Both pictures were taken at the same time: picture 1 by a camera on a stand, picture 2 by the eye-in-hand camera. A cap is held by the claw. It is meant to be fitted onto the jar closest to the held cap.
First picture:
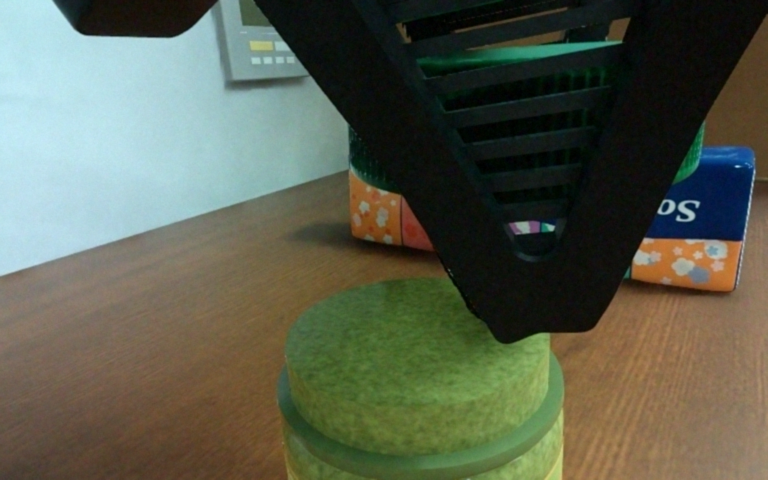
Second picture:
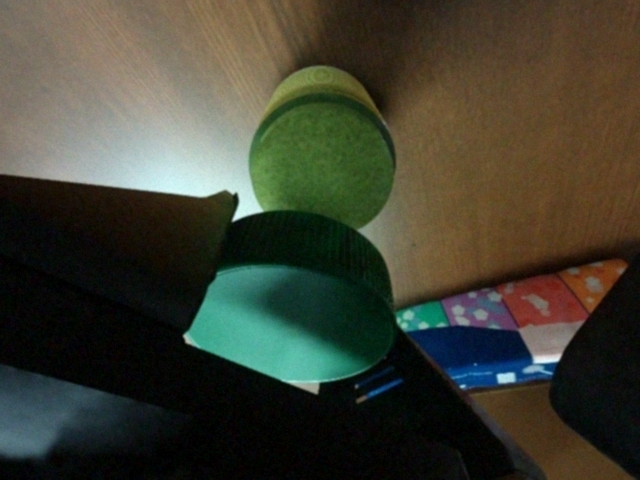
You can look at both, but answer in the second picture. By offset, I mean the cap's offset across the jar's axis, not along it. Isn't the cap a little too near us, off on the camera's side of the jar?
No
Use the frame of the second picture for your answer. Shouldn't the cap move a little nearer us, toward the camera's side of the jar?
Yes
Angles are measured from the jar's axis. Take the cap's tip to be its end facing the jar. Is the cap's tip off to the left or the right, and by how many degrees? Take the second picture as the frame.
The right, 3°
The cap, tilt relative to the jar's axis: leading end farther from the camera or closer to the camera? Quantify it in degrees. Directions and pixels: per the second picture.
farther, 1°
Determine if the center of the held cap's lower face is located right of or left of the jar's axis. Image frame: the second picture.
left
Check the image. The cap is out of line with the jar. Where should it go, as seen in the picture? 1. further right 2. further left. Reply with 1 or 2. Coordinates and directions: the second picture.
1
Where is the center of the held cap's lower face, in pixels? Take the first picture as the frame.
(510, 155)
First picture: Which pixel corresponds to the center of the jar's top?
(414, 325)
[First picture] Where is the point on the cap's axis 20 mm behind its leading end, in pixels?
(513, 52)
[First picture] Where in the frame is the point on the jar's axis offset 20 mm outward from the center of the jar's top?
(409, 242)
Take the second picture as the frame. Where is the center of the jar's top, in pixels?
(322, 186)
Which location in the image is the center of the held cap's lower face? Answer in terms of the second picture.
(295, 286)
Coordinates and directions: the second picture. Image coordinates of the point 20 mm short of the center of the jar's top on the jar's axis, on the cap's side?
(323, 214)
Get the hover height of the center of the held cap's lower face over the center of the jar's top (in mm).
37 mm
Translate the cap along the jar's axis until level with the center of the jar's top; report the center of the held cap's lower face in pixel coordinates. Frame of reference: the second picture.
(301, 223)
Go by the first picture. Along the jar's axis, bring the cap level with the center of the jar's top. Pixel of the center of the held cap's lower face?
(509, 316)
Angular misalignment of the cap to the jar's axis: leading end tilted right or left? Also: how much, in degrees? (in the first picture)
left, 1°
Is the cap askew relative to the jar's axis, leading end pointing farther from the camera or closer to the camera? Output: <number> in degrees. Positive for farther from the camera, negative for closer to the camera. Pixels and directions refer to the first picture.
3
